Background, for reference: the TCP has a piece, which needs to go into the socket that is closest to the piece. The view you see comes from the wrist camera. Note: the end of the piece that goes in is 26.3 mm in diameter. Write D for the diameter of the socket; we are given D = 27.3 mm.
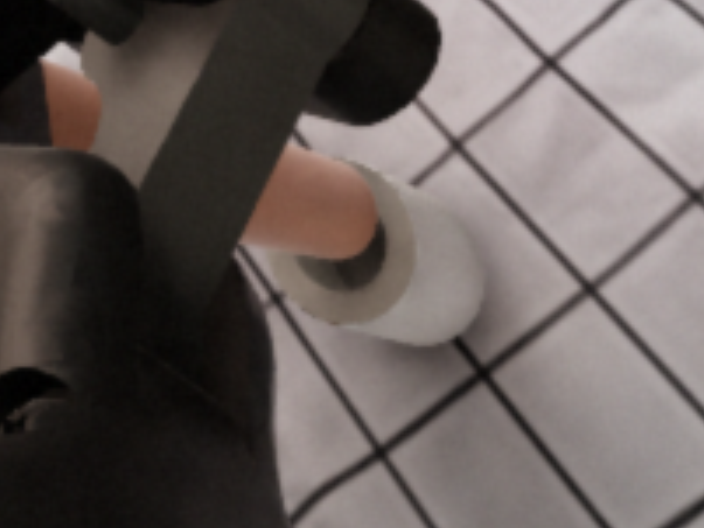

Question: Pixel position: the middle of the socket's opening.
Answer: (336, 237)
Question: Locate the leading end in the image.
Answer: (331, 208)
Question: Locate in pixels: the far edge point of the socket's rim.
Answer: (290, 219)
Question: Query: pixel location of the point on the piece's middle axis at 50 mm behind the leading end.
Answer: (260, 189)
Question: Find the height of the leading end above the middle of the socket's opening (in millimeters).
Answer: 2.8 mm
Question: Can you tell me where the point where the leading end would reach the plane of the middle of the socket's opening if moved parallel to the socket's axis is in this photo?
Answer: (335, 210)
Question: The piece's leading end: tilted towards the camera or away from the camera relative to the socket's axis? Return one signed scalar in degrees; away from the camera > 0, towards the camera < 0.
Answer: +5
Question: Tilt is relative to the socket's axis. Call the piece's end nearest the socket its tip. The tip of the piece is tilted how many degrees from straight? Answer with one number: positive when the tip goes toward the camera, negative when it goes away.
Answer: -5°
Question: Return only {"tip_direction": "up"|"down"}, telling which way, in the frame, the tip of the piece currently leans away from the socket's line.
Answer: {"tip_direction": "up"}
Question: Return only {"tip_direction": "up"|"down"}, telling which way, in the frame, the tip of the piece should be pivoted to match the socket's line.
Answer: {"tip_direction": "down"}
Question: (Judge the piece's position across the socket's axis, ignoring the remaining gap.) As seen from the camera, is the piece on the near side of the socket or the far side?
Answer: far
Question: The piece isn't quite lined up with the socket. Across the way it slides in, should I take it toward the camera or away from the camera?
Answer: toward
